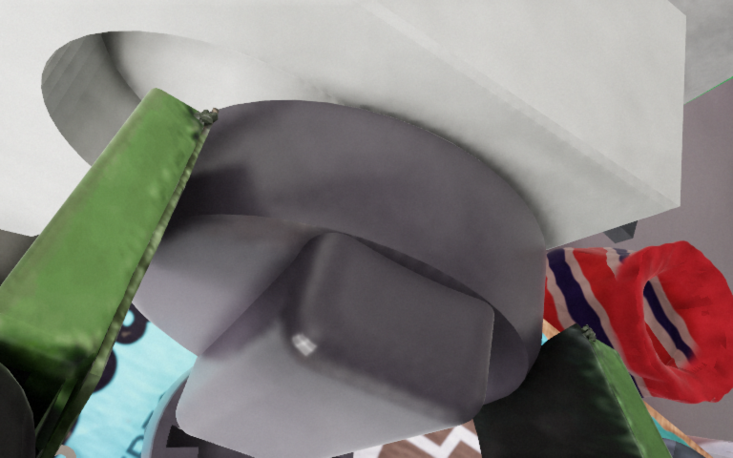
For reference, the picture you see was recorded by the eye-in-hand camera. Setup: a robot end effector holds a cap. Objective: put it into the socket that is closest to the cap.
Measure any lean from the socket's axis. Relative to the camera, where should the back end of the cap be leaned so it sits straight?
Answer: Away from the camera
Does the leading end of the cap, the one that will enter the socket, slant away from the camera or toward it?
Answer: away
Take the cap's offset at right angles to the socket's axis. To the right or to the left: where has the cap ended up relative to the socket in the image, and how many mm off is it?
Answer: To the right, 19.4 mm
